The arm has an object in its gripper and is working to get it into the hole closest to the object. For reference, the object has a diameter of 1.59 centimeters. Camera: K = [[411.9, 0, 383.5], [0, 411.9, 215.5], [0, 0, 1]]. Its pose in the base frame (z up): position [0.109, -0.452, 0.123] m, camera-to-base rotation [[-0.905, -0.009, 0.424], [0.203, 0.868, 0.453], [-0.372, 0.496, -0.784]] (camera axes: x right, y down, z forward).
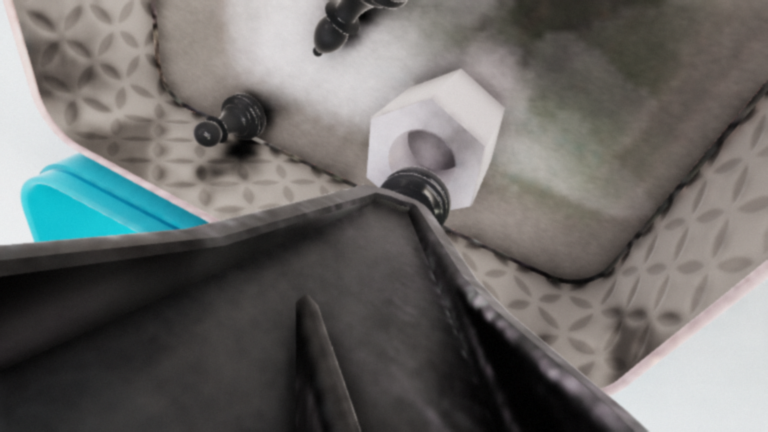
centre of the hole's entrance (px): [421, 163]
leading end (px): [416, 198]
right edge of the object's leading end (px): [451, 205]
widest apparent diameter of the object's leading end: 72 px
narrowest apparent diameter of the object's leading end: 60 px
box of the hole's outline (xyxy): [388, 129, 455, 194]
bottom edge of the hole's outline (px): [419, 193]
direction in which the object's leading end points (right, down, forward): [0.38, -0.50, 0.78]
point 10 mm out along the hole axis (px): [407, 180]
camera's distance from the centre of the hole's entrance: 10.0 cm
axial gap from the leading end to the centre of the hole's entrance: 11.1 mm
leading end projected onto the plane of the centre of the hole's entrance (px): [430, 177]

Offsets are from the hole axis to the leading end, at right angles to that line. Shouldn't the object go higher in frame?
Yes

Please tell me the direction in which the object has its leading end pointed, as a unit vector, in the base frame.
[0.00, 0.00, -1.00]

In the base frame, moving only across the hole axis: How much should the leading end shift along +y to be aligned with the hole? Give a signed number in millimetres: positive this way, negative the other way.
-3.8

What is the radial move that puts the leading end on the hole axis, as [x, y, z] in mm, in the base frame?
[1.9, -3.8, 0.0]

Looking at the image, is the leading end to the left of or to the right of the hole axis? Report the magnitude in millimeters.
right, 2.7 mm

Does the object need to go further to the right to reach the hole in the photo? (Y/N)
N
